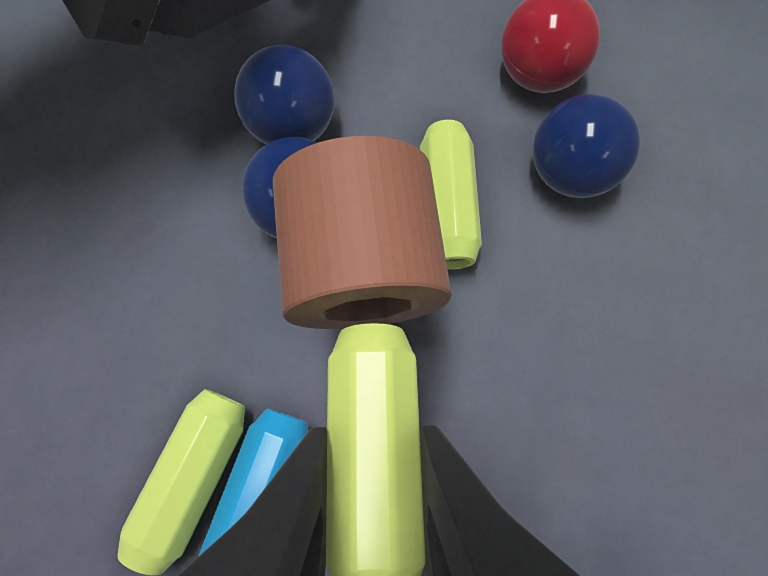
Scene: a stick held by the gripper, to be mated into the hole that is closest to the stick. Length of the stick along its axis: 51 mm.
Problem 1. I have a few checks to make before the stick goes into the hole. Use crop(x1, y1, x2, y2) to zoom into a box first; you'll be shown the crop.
crop(110, 106, 580, 576)
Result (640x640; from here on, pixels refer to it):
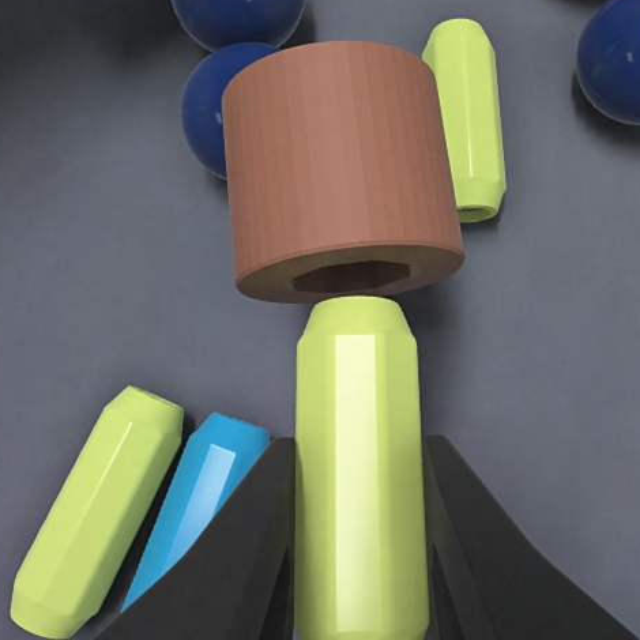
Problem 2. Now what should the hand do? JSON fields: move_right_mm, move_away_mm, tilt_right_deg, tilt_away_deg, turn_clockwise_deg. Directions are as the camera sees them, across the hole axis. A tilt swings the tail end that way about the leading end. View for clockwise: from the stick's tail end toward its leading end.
{"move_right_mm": -0.3, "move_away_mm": 1.7, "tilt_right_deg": 6, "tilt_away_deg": 4, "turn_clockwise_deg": 0}
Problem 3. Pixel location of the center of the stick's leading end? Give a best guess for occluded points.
[356, 306]
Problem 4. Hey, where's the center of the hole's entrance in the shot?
[351, 278]
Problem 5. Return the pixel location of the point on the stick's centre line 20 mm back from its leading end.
[358, 436]
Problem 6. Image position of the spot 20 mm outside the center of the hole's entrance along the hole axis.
[366, 402]
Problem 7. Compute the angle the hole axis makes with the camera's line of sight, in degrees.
77
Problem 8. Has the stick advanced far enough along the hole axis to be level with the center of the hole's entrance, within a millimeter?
no
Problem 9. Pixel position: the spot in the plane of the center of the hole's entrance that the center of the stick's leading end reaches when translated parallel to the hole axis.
[352, 275]
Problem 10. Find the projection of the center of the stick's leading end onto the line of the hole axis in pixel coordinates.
[355, 308]
